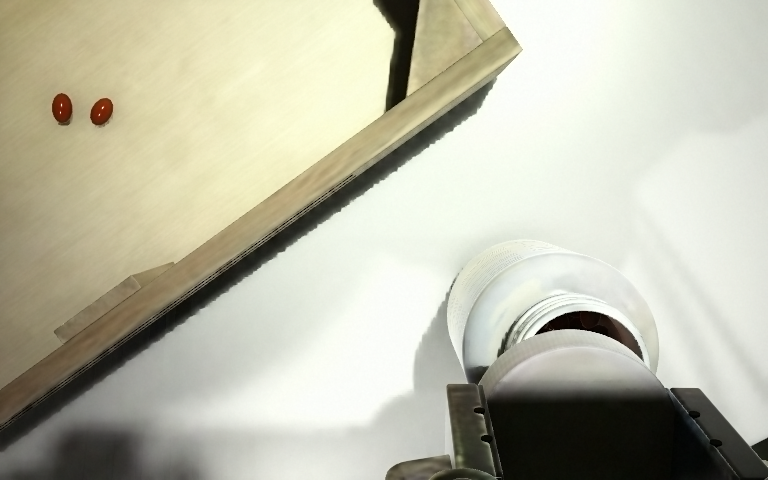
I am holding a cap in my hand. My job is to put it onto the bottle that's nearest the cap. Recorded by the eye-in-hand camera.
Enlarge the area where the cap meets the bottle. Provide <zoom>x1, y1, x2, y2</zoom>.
<zoom>280, 70, 690, 480</zoom>
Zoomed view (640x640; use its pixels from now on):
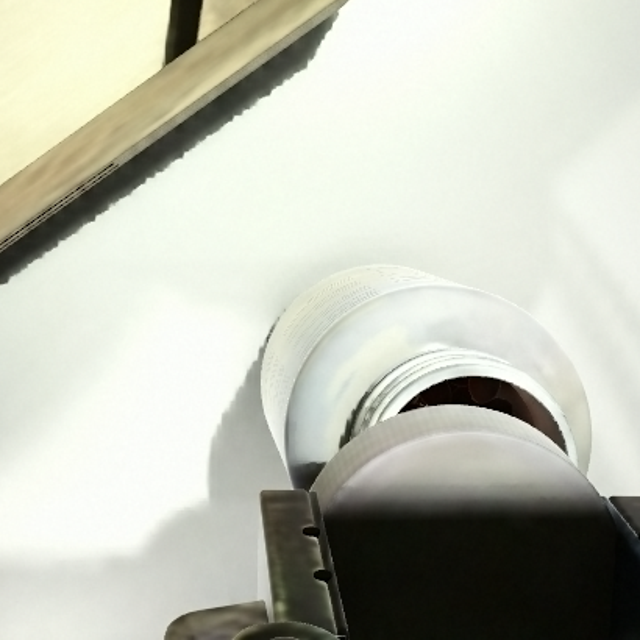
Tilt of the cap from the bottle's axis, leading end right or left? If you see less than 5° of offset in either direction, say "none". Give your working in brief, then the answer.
Leading end at (446, 552)
10 mm back along its center line: (463, 583)
If it were straight, that would be at (464, 575)
The difference has a component of 0.9 px left
At about 8.11 px/mm, that's 0.9 / 8.11 = 0.1 mm
Its back end leans asin(0.1 / 10) = 1° that way, so its leading end points right
Answer: none
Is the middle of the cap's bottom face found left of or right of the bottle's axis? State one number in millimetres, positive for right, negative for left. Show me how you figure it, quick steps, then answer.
Leading end at (446, 552), bottle at (473, 470)
Gap along the axis ≈ 39.7 mm
Pushed straight on, it lands at (392, 480)
Its miss has a component of 80.4 px left
Scale that way ≈ 6.16 px/mm
Offset = 80.4 / 6.16 = 13.1 mm
Answer: -13.1
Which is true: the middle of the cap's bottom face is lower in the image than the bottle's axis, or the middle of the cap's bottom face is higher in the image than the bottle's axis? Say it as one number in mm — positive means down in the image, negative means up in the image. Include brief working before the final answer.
Leading end at (446, 552), bottle at (473, 470)
Gap along the axis ≈ 39.7 mm
Pushed straight on, it lands at (392, 480)
Its miss has a component of 10.0 px down in the image
Scale that way ≈ 6.08 px/mm
Offset = 10.0 / 6.08 = 1.6 mm
Answer: +1.6
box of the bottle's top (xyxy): [367, 366, 578, 574]
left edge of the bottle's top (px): (365, 470)
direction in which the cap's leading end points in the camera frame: [0.01, -0.16, 0.99]
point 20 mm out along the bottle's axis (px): (506, 501)
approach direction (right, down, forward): [0.00, -0.07, 1.00]
